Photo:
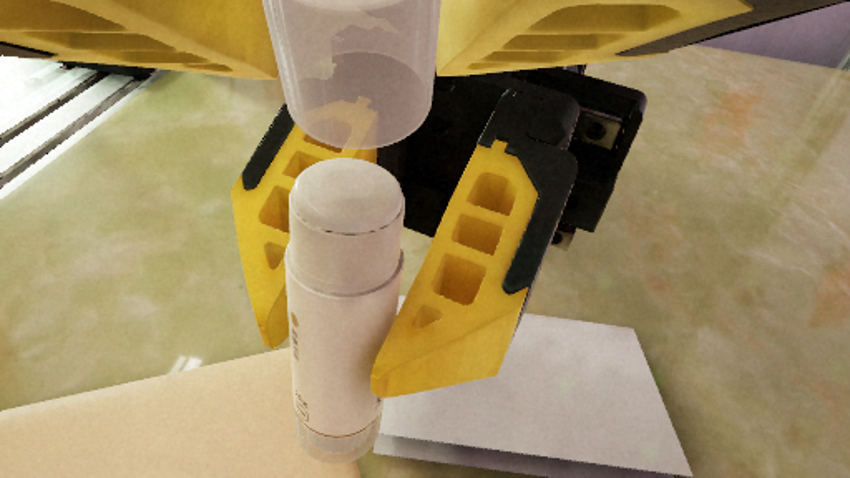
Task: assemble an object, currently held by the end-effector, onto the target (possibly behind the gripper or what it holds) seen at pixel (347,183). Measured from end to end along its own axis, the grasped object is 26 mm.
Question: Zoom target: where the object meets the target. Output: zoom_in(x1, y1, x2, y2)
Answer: zoom_in(160, 0, 500, 340)
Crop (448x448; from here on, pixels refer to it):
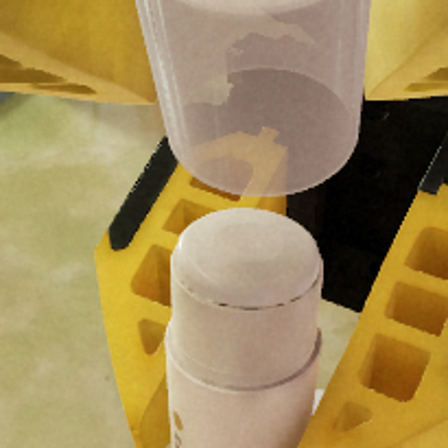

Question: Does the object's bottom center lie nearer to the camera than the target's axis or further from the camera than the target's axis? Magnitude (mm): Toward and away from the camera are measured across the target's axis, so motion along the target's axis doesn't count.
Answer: 4.3 mm further

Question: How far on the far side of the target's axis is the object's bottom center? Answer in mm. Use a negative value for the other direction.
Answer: 4.3

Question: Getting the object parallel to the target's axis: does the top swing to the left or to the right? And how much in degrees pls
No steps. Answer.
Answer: 5° right

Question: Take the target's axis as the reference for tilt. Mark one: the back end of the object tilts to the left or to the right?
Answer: left

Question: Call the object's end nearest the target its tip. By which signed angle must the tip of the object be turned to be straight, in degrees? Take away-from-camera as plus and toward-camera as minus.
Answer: -16°

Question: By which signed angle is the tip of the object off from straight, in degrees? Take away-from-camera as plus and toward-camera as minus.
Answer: +16°

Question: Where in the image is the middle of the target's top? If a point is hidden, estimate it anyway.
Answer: (248, 241)

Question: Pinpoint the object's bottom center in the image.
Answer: (264, 127)

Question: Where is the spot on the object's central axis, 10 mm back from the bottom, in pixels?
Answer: (260, 64)

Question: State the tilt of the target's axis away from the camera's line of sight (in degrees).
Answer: 54

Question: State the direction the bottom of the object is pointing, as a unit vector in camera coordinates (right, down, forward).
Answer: [-0.05, 0.53, 0.85]

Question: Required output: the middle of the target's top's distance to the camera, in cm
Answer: 10.2 cm

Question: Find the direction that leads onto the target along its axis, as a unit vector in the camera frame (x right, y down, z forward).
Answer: [-0.11, 0.74, 0.66]

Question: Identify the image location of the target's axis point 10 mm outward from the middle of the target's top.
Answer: (249, 180)

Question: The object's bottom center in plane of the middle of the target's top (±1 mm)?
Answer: No

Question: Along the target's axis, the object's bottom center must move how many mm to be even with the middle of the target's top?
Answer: 15.8 mm

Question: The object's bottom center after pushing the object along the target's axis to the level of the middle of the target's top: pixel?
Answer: (261, 224)
